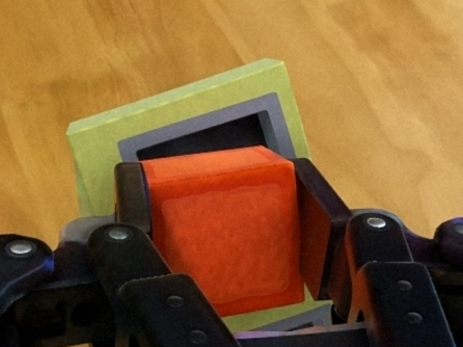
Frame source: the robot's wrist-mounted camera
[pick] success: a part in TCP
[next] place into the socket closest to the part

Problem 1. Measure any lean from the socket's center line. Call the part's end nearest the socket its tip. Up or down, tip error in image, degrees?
Down 2.3°
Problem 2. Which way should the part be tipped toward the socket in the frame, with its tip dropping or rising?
rising
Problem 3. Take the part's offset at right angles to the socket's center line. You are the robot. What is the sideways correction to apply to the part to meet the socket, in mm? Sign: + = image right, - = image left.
+6 mm
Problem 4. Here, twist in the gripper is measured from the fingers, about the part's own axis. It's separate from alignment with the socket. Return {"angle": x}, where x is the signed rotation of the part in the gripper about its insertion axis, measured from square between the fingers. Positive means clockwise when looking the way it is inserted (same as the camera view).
{"angle": -8.0}
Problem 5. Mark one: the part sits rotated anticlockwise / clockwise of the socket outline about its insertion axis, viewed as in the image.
clockwise
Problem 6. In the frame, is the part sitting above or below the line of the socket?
Below
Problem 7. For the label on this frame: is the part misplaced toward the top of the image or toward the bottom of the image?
Bottom
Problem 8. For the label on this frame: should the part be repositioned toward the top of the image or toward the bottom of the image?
Top
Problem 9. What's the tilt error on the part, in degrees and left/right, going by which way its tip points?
1.8° left
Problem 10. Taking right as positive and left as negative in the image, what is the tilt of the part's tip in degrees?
-1.8°
